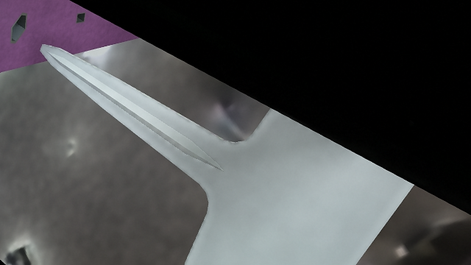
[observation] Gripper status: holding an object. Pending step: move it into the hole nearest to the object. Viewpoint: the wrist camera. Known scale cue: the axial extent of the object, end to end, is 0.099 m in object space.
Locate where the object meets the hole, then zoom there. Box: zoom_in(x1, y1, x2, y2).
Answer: zoom_in(0, 0, 150, 150)
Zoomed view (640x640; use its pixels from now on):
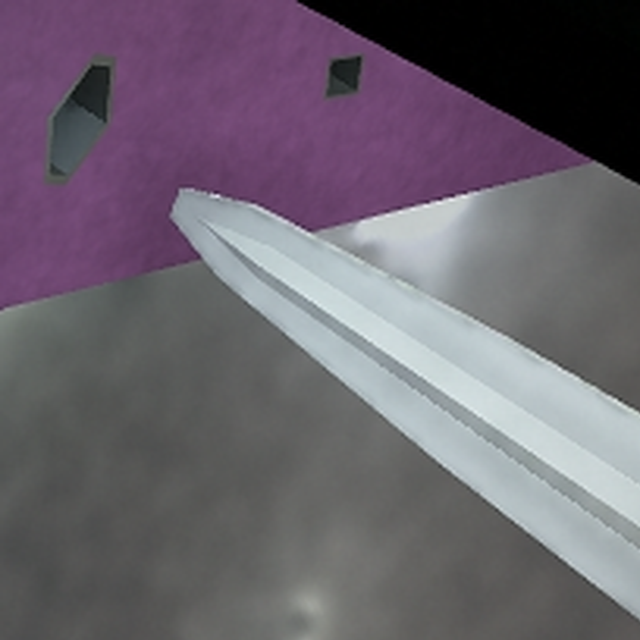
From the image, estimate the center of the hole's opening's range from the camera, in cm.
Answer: 13.2 cm
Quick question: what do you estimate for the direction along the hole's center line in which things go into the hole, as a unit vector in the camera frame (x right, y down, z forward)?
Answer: [-0.80, -0.53, 0.28]
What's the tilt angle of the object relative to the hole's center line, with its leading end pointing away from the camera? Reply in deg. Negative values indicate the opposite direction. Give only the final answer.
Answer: -4
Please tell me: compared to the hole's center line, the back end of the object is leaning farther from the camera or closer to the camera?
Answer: farther
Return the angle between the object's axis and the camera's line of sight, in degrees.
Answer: 52
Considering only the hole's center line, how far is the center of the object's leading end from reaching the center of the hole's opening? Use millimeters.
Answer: 5.4 mm
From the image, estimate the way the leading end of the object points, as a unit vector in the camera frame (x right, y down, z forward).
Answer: [-0.82, -0.53, 0.21]
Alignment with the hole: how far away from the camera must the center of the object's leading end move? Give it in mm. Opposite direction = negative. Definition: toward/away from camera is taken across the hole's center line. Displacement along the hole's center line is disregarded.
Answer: -5.0
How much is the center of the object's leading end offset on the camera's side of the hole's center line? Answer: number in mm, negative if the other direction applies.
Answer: -5.0
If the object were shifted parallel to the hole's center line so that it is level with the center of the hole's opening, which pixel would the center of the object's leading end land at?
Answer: [125, 163]
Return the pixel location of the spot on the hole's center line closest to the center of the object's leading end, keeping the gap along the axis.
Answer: [137, 160]
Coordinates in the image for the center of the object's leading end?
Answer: [180, 202]
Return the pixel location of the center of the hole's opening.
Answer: [80, 120]
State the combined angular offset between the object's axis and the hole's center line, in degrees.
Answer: 4
